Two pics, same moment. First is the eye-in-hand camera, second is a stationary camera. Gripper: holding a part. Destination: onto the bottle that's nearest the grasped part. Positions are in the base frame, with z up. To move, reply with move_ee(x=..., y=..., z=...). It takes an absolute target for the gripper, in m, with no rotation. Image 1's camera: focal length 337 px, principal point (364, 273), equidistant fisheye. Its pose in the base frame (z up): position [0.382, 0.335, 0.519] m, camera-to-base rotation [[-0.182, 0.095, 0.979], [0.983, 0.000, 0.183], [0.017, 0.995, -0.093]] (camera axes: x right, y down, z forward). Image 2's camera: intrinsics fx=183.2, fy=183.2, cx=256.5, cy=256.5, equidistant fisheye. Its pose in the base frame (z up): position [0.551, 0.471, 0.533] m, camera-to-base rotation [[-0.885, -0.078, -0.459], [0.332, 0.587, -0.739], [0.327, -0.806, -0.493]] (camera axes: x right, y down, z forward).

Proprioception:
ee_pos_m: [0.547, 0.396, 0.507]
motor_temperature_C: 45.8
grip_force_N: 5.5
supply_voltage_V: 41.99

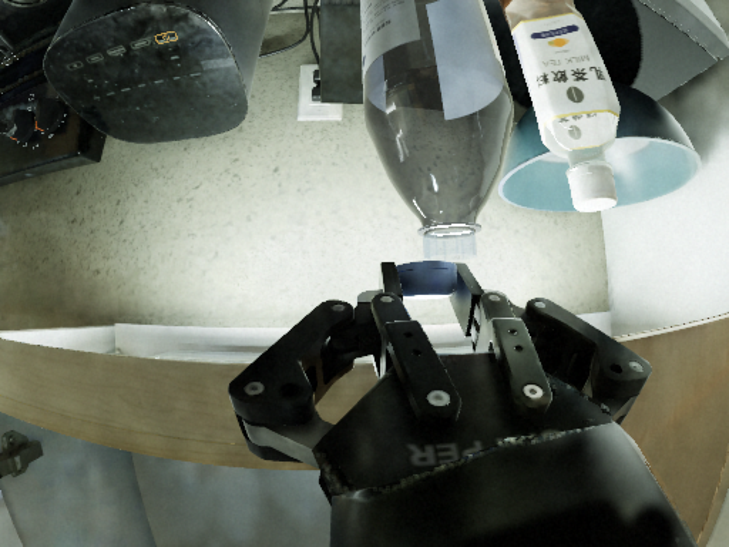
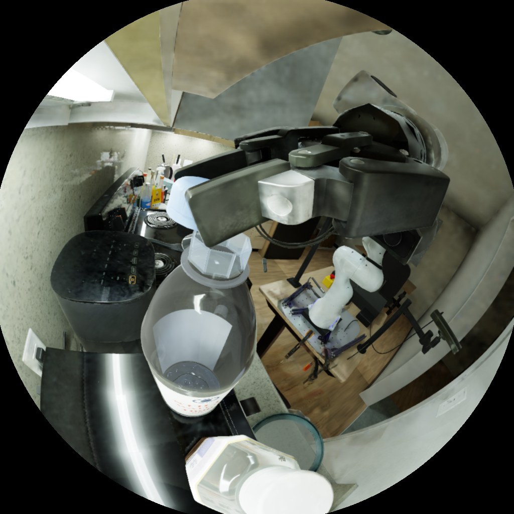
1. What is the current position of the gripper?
[0.547, 0.396, 0.507]
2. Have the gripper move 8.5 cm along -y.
move_ee(x=0.547, y=0.311, z=0.507)
